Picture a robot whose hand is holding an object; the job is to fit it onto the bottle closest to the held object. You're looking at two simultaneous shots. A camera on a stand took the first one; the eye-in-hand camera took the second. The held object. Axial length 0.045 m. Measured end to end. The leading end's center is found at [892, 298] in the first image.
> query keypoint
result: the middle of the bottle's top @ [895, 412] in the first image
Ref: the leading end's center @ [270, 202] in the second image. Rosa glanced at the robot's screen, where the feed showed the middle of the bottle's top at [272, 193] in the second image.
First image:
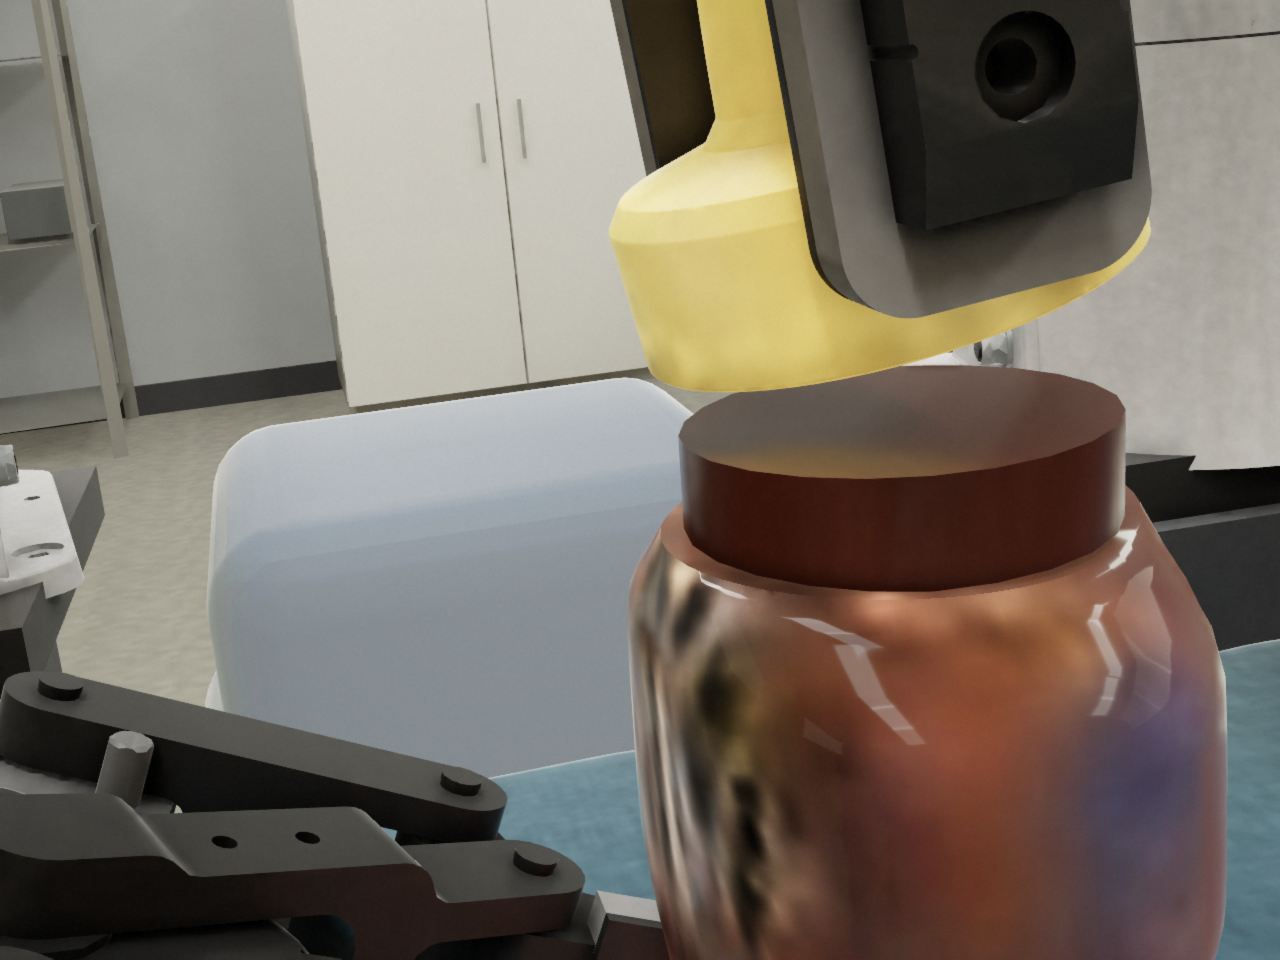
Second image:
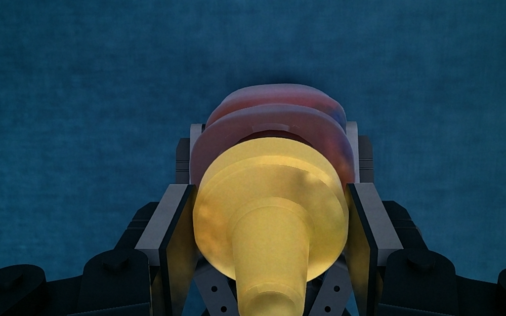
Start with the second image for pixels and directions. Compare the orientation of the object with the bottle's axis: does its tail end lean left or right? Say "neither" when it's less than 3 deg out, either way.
neither

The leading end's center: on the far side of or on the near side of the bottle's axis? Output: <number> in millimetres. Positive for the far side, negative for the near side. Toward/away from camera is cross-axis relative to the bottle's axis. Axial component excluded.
-0.3

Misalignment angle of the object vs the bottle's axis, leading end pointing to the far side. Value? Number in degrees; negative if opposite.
-14

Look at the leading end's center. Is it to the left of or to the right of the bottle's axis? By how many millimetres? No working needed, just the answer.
Left, 0.4 mm
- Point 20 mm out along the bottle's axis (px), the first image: [883, 171]
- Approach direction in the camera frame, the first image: [0.09, 0.96, 0.27]
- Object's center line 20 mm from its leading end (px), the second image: [270, 245]
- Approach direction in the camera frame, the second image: [0.04, -0.23, 0.97]
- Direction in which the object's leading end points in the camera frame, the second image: [0.03, -0.46, 0.89]
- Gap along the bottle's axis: 9.6 mm
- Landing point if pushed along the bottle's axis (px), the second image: [270, 192]
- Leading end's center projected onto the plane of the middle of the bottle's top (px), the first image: [897, 411]

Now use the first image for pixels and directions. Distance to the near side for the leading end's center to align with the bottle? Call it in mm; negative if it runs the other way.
0.4
